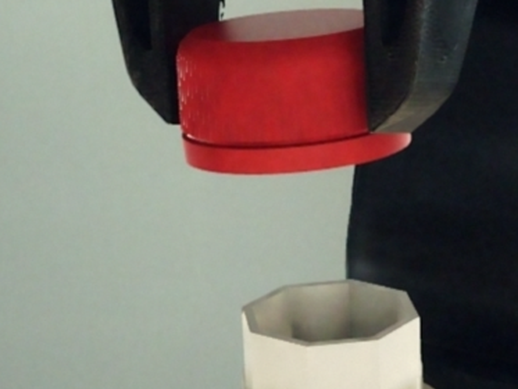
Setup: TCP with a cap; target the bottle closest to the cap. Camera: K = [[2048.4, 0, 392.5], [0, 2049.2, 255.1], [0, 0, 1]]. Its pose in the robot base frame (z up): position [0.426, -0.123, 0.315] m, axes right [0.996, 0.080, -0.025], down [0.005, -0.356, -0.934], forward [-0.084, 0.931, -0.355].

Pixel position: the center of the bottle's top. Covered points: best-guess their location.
[329, 311]
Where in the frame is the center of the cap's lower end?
[298, 148]
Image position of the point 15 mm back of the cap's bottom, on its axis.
[287, 39]
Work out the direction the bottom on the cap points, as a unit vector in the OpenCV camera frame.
[0.08, 0.96, 0.26]
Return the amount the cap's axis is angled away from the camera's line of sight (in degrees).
78°
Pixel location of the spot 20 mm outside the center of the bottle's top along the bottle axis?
[324, 177]
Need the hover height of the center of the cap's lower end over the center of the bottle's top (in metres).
0.0251 m
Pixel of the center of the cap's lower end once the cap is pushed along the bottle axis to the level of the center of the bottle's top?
[305, 318]
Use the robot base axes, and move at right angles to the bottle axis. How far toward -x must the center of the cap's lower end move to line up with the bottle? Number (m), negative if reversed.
-0.0031
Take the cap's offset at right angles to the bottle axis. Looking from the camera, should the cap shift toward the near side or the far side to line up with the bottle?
Far side
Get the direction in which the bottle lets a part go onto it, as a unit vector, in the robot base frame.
[0.00, 0.00, -1.00]
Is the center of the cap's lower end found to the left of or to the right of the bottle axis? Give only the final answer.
Left
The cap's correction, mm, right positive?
3.4 mm
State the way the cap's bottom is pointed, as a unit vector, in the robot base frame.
[0.06, -0.10, -0.99]
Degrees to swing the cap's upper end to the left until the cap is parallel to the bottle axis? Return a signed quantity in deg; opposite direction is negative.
-3
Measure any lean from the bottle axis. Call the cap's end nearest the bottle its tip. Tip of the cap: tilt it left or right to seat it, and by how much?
Left by 3°
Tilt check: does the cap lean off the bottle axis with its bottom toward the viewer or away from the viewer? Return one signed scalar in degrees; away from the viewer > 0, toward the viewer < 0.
-6
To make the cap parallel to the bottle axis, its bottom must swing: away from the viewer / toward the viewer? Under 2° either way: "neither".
Away
